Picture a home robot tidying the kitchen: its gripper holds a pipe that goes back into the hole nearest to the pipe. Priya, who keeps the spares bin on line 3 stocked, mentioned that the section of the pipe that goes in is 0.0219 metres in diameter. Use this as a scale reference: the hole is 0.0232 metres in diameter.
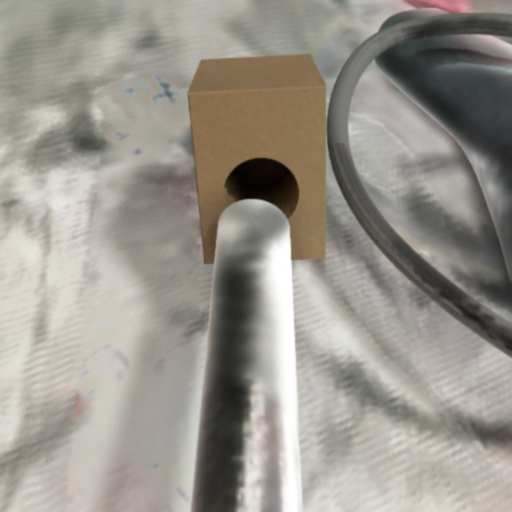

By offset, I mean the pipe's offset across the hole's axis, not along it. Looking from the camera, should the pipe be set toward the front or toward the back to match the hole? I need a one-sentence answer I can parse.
It should be set toward the front.
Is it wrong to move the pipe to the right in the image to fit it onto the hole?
No
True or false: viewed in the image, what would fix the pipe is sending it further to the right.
True
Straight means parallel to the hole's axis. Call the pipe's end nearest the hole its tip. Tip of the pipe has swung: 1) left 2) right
2
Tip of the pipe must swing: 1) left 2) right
1
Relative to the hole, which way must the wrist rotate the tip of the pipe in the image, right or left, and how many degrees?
Left, 2 degrees
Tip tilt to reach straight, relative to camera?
14° away from the camera.
